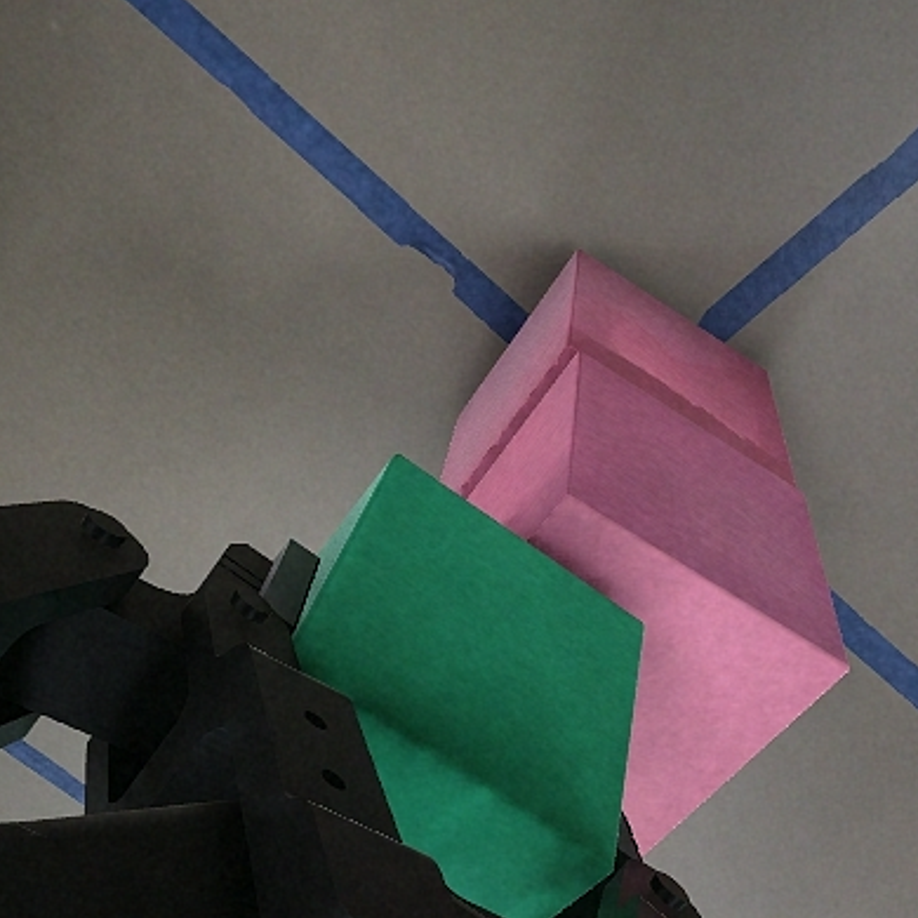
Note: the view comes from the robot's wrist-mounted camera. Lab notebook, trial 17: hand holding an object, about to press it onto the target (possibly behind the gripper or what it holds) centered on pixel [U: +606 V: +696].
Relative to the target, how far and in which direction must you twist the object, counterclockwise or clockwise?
Twist it 2° counterclockwise.

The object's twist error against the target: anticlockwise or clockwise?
The twist error is clockwise.

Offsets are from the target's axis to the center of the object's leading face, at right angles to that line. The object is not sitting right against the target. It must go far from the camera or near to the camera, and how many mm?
Far from the camera, by 13 mm.

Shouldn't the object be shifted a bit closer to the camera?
No

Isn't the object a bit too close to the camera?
Yes

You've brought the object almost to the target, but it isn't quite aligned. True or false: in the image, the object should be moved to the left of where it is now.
False

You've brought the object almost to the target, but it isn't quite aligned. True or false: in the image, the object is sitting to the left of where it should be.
True

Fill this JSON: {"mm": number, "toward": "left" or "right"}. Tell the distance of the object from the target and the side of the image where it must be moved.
{"mm": 29, "toward": "right"}

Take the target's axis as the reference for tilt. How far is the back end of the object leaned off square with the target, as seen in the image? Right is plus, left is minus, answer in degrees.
-5°

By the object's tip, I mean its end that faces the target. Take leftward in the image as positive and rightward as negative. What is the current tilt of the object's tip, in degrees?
-5°
